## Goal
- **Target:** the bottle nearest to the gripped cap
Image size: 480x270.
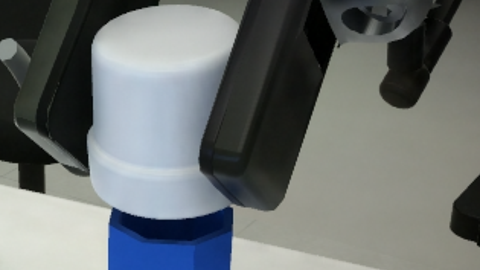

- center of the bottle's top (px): (171, 215)
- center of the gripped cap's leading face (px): (174, 172)
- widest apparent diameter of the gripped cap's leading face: 168 px
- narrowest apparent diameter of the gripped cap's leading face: 90 px
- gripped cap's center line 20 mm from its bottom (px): (168, 53)
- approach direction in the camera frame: [0.02, 0.89, 0.46]
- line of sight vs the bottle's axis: 64°
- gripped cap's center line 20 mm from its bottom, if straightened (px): (178, 45)
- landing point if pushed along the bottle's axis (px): (172, 215)
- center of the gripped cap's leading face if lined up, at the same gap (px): (173, 172)
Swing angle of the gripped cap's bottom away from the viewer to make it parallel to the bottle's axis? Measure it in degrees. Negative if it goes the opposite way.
-9
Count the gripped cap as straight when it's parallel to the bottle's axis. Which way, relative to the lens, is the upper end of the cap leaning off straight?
Toward the lens
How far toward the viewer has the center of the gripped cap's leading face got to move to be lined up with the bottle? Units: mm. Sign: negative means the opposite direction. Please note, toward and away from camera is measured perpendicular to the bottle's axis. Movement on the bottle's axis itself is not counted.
0
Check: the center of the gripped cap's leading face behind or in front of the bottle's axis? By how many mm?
0 mm
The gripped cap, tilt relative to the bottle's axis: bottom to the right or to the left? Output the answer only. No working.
right
